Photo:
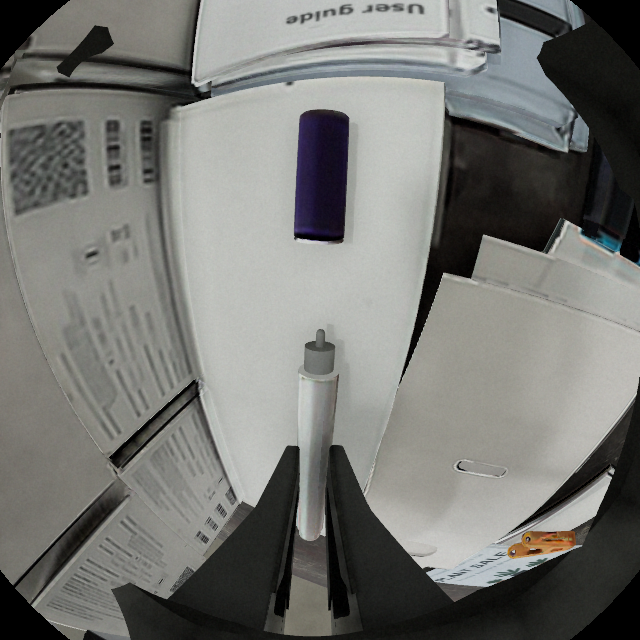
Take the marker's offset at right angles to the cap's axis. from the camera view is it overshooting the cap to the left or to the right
to the right
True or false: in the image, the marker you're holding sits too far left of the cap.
False
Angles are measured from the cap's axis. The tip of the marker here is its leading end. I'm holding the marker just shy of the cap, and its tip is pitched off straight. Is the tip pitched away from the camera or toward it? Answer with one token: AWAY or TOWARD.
AWAY
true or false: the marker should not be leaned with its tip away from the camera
true
